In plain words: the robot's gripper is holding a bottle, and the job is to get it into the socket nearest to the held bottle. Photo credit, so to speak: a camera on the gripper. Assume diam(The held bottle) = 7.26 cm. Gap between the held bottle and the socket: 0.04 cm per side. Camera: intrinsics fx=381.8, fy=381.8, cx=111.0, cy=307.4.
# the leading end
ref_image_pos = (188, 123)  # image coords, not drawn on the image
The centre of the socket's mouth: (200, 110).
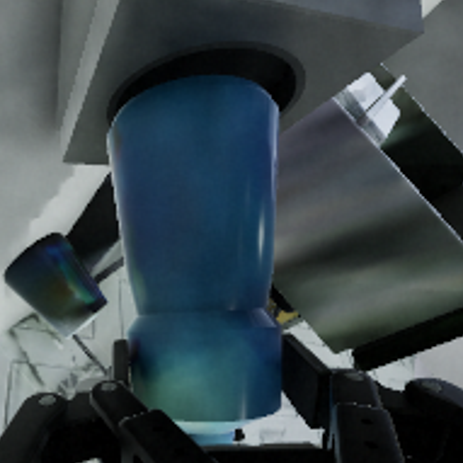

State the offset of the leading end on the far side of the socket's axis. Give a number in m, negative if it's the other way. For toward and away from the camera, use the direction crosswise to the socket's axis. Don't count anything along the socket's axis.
+0.0051
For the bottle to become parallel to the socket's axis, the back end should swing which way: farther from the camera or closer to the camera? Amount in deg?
0°
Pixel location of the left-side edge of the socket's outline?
(116, 125)
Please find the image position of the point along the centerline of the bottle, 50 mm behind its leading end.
(195, 236)
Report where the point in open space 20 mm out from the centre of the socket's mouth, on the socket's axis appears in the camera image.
(203, 156)
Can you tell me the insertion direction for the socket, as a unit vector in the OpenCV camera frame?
[-0.06, -1.00, 0.04]
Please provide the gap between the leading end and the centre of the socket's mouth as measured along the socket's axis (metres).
0.0021 m
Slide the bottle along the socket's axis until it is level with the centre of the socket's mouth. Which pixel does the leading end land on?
(188, 118)
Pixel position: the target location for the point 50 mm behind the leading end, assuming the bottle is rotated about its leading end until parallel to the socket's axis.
(196, 236)
